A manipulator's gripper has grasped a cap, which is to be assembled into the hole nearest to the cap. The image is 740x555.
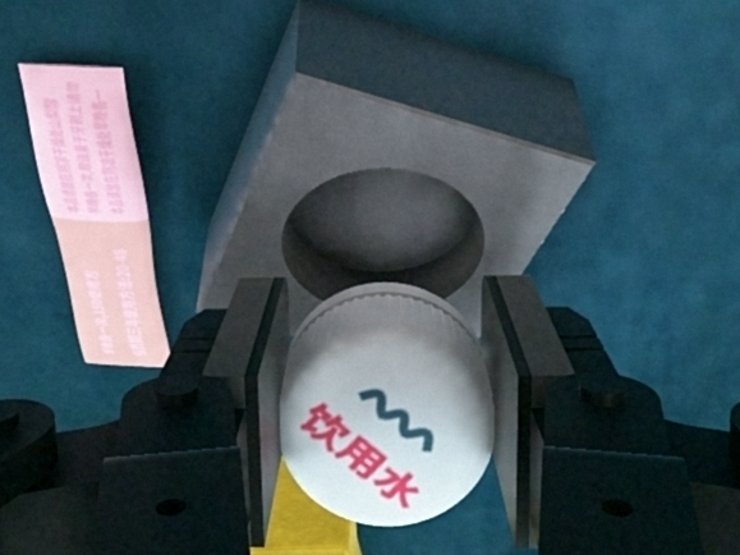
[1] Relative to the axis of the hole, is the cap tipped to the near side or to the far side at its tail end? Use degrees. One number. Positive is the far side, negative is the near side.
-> -25.7
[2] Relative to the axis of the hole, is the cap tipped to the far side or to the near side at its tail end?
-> Near side
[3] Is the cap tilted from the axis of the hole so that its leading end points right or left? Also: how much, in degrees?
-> 0.5 degrees right
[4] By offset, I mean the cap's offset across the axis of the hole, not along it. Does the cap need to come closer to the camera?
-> Yes.
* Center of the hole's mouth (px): [382, 245]
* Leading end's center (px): [385, 377]
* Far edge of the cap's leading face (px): [388, 469]
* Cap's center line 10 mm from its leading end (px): [385, 409]
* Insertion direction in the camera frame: [0.01, -0.61, 0.79]
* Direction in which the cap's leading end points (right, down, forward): [0.04, -0.21, 0.98]
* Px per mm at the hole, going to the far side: 4.5
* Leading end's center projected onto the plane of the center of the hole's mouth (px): [382, 290]
